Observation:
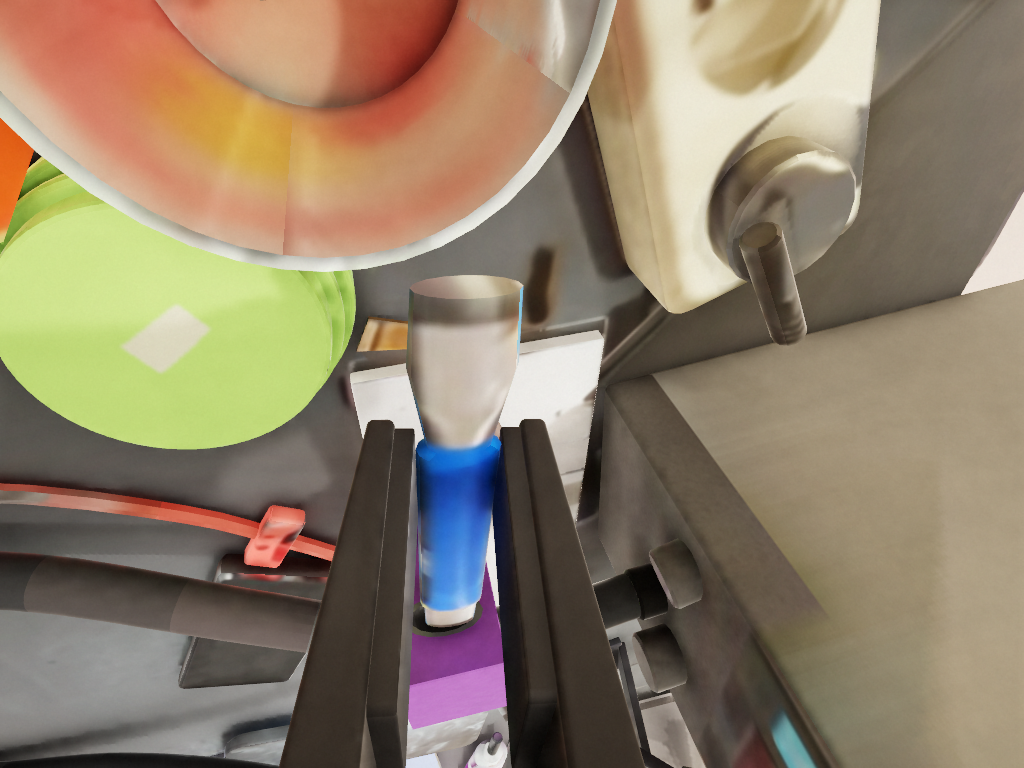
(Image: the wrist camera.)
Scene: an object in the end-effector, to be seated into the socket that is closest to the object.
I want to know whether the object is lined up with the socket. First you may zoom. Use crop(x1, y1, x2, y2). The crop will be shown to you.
crop(340, 480, 570, 710)
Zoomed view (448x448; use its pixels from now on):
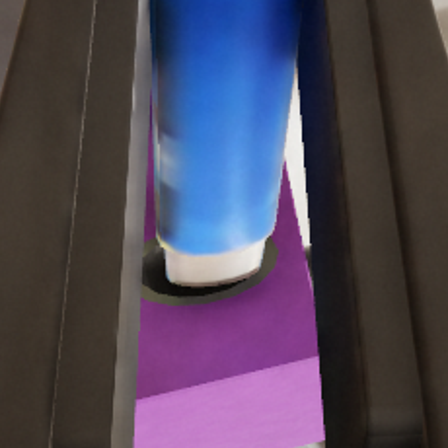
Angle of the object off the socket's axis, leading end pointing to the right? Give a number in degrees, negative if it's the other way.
-4
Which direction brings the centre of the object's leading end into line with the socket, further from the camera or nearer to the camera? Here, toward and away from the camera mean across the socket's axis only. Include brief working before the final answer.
Leading end at (214,271), socket at (200,262)
Gap along the axis ≈ 2.3 mm
Pushed straight in, it lands at (215,278)
Its miss has a component of 19.5 px nearer to the camera
Scale that way ≈ 6.27 px/mm
Offset = 19.5 / 6.27 = 3.1 mm
=> further
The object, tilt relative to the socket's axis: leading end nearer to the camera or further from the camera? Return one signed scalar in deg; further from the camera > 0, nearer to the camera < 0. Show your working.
If it were straight, the object would be seen about 27° from end-on
It's seen about 14° from end-on
Its back end leans 27 - 14 = 13° nearer to the camera, so its leading end points further from the camera
=> 13
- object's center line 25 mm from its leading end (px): (217,220)
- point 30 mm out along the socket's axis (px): (174,155)
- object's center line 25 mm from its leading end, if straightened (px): (194,182)
